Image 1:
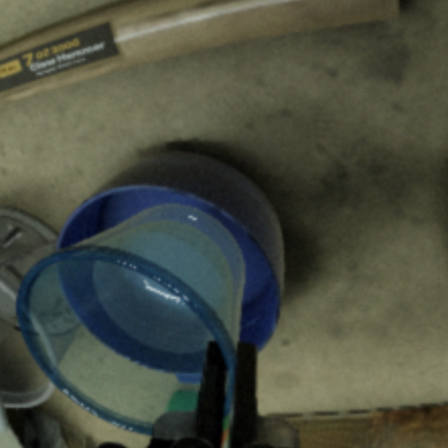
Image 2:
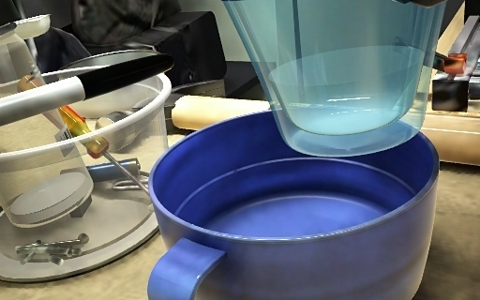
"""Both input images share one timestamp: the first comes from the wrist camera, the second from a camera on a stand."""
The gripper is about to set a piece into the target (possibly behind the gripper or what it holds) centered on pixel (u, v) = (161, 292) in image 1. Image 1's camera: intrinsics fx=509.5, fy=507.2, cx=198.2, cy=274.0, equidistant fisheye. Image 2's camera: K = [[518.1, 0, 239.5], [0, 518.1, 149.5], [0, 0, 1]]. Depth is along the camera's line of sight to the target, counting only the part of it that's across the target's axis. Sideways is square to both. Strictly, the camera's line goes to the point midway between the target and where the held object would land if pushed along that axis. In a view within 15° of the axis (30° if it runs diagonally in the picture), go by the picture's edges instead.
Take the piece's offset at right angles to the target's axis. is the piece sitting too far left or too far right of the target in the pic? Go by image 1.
too far right
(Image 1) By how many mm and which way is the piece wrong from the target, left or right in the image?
2.3 mm right
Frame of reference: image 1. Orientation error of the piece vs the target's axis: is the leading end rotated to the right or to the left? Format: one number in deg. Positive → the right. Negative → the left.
5.3
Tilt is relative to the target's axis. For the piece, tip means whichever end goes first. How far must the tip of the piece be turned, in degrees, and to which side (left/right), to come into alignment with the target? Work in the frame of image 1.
5.3 degrees, left
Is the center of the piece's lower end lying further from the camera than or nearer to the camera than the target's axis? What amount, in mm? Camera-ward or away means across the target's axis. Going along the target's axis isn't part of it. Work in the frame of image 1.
Nearer, 26.2 mm
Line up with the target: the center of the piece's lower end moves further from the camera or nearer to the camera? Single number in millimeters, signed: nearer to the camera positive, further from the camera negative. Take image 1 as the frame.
-26.2
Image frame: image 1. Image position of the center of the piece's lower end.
[184, 258]
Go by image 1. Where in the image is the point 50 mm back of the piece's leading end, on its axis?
[132, 335]
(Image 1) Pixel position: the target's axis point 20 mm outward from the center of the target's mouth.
[147, 321]
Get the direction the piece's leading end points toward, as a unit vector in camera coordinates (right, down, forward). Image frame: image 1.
[0.34, -0.55, 0.77]
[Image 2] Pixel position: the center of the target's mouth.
[288, 157]
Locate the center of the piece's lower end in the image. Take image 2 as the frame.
[351, 132]
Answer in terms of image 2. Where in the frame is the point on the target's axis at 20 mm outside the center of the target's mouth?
[283, 107]
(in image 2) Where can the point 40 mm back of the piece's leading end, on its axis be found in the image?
[339, 28]
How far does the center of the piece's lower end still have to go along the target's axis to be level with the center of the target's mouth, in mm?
3.8 mm
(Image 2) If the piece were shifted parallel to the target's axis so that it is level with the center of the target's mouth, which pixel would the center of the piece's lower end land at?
[351, 141]
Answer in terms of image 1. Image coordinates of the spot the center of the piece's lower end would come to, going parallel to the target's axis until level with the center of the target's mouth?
[187, 253]
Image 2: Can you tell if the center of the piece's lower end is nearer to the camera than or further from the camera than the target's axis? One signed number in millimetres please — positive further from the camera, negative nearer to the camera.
9.9
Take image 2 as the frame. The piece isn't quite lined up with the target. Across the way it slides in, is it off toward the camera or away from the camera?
away
